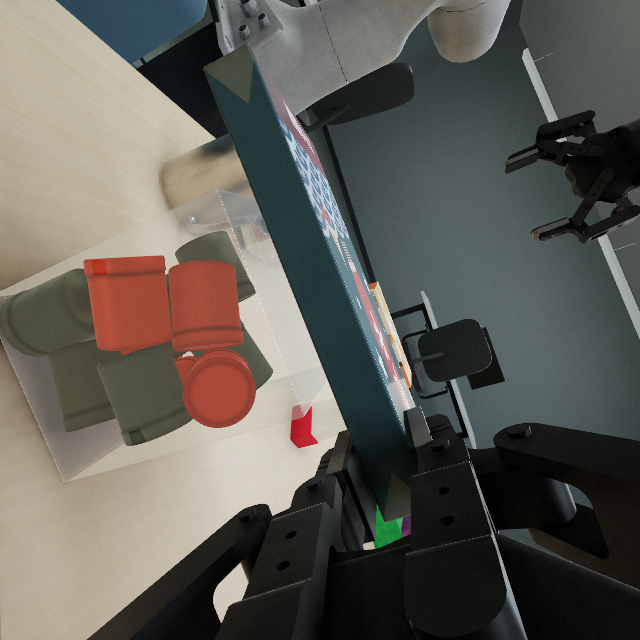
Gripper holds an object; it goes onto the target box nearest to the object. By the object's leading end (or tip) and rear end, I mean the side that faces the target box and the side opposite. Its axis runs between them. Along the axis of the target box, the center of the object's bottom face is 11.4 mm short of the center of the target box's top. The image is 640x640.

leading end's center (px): (322, 294)
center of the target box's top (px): (296, 292)
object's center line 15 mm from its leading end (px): (355, 280)
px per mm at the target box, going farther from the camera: 0.7
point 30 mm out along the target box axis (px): (361, 268)
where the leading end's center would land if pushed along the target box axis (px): (297, 303)

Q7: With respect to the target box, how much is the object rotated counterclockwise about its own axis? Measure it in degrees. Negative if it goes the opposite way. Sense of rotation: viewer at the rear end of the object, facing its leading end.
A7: -2

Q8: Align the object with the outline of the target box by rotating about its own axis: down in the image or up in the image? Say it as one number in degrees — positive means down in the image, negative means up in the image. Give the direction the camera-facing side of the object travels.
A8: 2

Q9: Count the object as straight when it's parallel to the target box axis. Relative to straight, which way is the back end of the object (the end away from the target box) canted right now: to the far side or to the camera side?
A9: Far side

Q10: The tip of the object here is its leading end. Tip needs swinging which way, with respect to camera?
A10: Away from the camera.

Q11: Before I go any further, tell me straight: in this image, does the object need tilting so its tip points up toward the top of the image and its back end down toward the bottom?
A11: Yes
